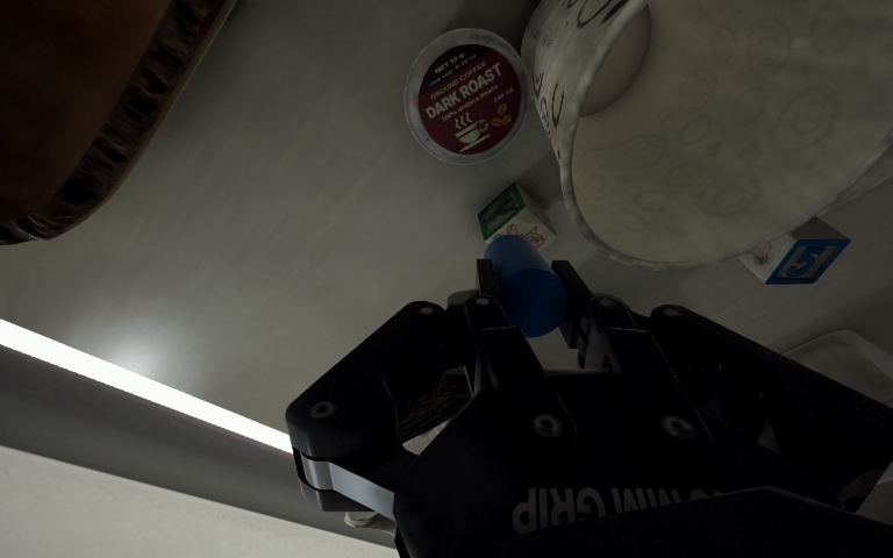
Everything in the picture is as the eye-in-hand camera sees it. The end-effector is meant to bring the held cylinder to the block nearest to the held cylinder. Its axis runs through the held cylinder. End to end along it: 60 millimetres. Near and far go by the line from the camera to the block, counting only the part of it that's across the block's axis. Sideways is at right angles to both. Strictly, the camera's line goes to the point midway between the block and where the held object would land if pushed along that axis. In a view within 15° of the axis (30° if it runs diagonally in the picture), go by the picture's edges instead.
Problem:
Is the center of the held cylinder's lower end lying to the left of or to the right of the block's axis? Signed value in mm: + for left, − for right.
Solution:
9.9
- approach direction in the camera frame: [-0.07, -0.64, 0.76]
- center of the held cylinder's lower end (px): (510, 260)
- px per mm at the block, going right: 1.8
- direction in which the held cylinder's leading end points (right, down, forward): [0.02, -0.32, 0.95]
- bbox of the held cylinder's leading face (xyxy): [482, 234, 537, 286]
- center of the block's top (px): (522, 239)
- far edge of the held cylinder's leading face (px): (519, 284)
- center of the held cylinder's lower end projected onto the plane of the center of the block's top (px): (504, 245)
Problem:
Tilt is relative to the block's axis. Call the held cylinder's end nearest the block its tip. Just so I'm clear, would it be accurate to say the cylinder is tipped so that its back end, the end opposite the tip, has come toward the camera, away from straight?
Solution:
Yes
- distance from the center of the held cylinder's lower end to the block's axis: 9.9 mm
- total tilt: 22 degrees
